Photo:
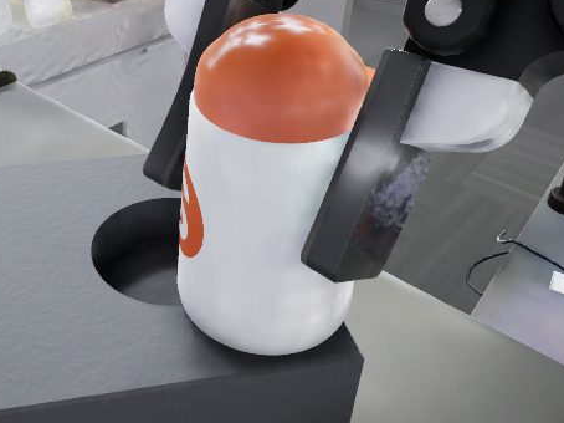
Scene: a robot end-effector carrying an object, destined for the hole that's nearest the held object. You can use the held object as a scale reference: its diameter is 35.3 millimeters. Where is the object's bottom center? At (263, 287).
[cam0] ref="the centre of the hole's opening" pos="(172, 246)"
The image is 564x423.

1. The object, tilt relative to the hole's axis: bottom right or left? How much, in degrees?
Right, 1 deg
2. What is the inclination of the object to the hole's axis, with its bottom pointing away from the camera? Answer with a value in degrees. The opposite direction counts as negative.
+2
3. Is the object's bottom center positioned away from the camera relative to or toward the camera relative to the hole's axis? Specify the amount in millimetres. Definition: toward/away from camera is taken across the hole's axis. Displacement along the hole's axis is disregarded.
Toward, 11.9 mm
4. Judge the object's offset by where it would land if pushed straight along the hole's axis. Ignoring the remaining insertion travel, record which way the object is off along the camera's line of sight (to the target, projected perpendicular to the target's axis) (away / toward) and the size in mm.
Toward, 11.9 mm
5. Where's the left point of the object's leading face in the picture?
(178, 282)
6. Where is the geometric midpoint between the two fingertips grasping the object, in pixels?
(253, 223)
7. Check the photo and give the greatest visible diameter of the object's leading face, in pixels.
172 px
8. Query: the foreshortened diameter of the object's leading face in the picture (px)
124 px
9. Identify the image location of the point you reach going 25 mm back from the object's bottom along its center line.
(271, 191)
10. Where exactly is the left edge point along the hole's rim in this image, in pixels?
(92, 239)
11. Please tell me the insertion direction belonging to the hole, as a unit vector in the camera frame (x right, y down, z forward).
[-0.03, 0.86, 0.50]
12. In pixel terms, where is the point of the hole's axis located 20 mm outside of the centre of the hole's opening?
(174, 172)
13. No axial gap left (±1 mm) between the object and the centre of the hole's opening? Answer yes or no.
Yes
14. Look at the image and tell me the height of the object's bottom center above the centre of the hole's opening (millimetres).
1.0 mm
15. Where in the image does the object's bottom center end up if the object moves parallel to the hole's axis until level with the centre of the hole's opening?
(262, 291)
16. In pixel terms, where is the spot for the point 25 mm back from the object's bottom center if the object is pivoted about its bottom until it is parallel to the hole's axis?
(274, 188)
